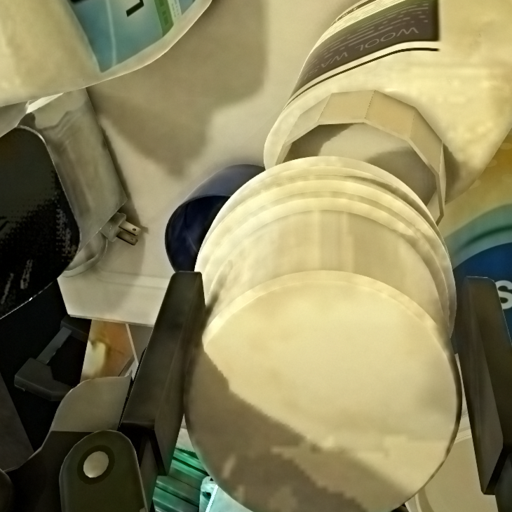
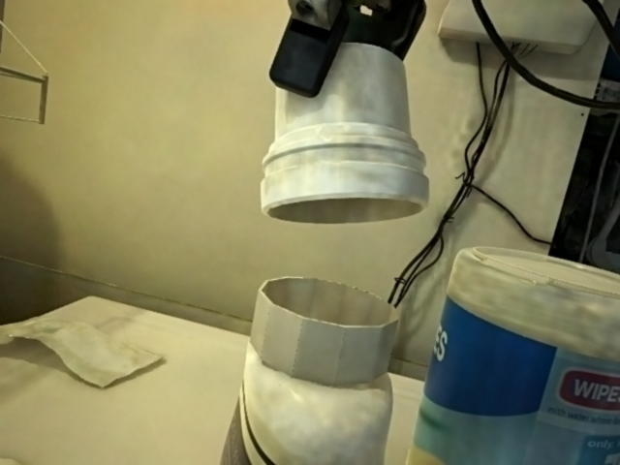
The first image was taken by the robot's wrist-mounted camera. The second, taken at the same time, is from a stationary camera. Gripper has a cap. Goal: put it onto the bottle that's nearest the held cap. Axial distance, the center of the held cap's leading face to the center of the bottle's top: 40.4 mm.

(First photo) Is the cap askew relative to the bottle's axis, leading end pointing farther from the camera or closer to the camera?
Farther
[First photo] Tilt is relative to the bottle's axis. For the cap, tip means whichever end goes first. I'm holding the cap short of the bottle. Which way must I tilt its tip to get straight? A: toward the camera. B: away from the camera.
A
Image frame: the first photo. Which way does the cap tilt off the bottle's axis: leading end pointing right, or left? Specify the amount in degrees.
9 degrees left
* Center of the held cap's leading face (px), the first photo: (322, 268)
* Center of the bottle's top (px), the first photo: (354, 197)
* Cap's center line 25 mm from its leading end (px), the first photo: (322, 310)
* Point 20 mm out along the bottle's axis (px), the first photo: (343, 230)
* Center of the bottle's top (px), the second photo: (328, 298)
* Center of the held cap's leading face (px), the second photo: (343, 212)
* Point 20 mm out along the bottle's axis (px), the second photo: (336, 256)
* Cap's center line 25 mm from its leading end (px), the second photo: (342, 157)
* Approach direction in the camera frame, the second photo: [-0.18, 0.97, 0.16]
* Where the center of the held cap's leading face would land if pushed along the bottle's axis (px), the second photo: (326, 299)
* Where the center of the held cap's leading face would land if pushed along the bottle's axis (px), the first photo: (347, 195)
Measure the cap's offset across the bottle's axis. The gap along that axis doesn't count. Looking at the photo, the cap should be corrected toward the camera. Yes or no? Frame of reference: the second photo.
No
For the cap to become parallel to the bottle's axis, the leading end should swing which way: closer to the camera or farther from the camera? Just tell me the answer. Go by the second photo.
Farther
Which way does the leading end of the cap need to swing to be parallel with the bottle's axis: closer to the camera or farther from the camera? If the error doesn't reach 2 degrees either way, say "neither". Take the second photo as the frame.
Farther
